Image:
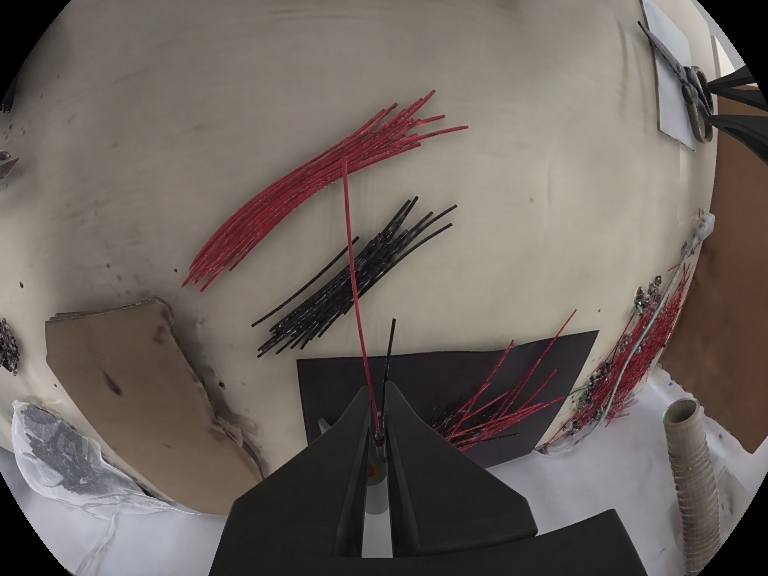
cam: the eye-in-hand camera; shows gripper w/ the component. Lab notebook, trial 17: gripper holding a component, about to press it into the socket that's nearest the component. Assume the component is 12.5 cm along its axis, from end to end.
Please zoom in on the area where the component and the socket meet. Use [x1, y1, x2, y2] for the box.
[330, 410, 430, 510]
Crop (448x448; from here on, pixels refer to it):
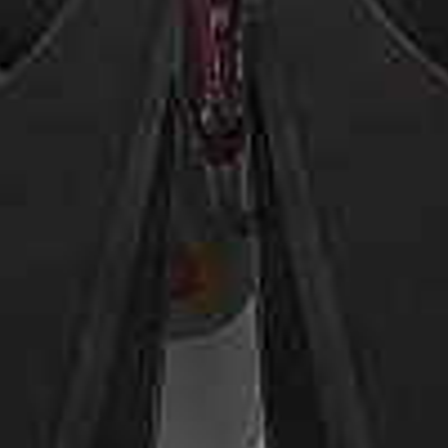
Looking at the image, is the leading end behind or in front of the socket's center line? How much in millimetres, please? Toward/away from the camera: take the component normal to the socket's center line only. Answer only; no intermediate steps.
behind, 6.5 mm
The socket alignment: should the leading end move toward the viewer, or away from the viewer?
toward
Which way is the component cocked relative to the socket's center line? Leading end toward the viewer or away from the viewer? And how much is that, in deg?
toward, 5 deg
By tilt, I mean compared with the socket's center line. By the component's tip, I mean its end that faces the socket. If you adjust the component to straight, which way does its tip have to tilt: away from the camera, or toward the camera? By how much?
Away from the camera, 5 degrees
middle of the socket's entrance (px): [174, 271]
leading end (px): [231, 209]
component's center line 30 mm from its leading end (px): [207, 18]
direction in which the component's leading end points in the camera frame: [0.07, 0.93, 0.35]
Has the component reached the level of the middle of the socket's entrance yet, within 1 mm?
yes
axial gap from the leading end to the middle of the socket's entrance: 0.4 mm
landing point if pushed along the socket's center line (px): [231, 212]
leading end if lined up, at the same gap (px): [174, 269]
